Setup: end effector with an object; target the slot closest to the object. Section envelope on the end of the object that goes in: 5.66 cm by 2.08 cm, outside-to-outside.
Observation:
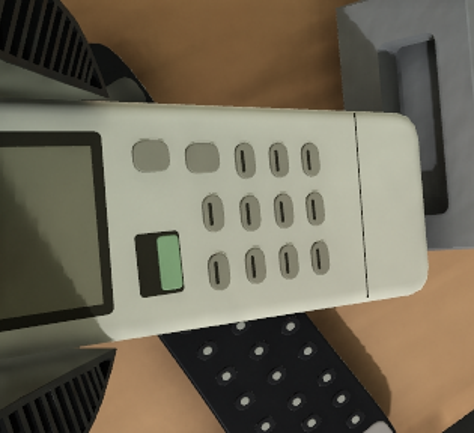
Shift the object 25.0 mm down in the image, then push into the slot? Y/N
No. That move goes the wrong way. Tilt the object's rear end 13 degrees closer to the camera, pivoting on its leading end. Move the object 25.0 mm up in the image. Then slide it straight in.
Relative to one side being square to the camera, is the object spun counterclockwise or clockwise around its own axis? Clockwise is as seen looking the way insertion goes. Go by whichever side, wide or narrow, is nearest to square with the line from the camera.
counterclockwise
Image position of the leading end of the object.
[405, 203]
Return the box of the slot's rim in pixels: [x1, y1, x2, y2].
[377, 30, 449, 218]
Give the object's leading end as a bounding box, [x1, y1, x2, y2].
[379, 123, 433, 279]
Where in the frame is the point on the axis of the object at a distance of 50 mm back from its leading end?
[274, 212]
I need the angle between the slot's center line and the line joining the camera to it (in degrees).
34 degrees
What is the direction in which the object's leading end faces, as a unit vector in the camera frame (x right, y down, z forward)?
[0.76, -0.06, 0.64]
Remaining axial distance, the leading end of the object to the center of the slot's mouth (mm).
4.3 mm
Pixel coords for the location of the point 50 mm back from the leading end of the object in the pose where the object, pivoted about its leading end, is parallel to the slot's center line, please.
[301, 211]
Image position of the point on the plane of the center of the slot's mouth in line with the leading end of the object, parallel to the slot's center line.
[413, 203]
